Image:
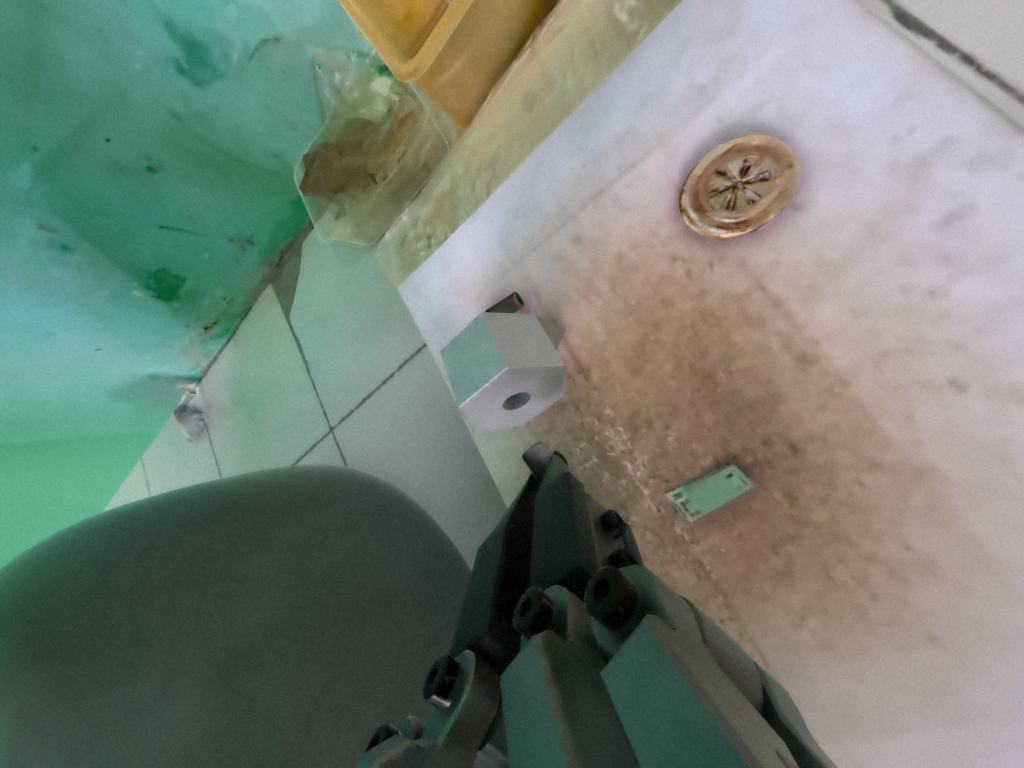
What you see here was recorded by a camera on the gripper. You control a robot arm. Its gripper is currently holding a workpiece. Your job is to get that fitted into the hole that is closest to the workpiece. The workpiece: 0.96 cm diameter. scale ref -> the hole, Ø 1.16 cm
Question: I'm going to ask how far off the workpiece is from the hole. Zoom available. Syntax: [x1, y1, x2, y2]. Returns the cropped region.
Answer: [460, 360, 580, 480]
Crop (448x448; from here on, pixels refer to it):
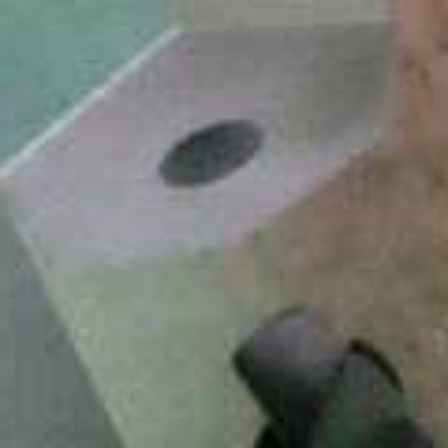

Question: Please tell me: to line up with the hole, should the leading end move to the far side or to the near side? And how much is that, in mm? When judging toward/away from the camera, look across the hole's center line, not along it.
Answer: 2 mm to the far side

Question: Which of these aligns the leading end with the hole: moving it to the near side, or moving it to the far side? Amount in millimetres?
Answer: 2 mm to the far side

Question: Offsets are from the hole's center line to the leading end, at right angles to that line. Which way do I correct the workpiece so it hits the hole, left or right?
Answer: right

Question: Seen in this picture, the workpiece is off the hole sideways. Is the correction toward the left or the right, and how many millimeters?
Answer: Toward the right, 2 mm
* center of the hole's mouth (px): (211, 154)
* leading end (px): (272, 333)
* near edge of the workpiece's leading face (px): (266, 319)
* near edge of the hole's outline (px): (200, 129)
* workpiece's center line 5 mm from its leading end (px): (304, 378)
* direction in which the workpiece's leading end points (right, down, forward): [-0.54, -0.71, 0.45]
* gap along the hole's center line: 21 mm
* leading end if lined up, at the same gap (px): (293, 333)
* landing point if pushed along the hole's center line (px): (191, 151)
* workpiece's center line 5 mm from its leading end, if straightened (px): (294, 383)
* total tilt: 12.0°
